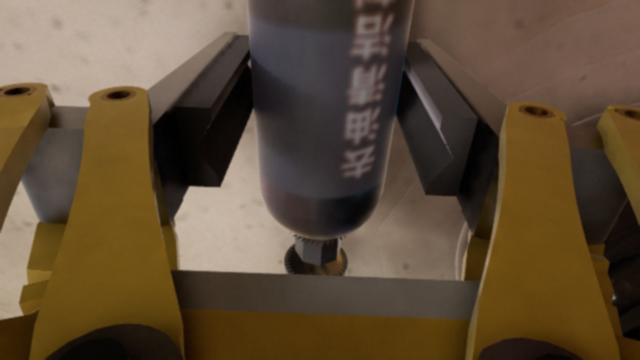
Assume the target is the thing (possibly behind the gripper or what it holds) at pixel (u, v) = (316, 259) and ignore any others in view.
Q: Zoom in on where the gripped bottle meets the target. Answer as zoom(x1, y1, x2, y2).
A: zoom(170, 90, 410, 330)
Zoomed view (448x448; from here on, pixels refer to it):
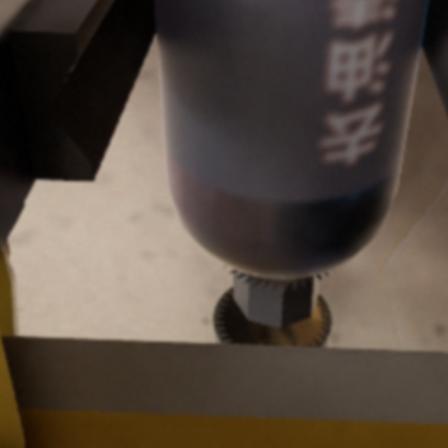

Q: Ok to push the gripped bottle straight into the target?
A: Yes. It's lined up and straight, so push it straight in.
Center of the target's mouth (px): (272, 317)
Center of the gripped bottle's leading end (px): (276, 296)
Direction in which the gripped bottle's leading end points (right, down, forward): [-0.04, 0.82, 0.58]
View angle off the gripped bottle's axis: 45°
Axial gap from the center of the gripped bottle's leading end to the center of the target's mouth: 7 mm
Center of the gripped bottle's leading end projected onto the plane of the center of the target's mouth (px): (275, 316)
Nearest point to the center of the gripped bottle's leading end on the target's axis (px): (273, 296)
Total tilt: 1°
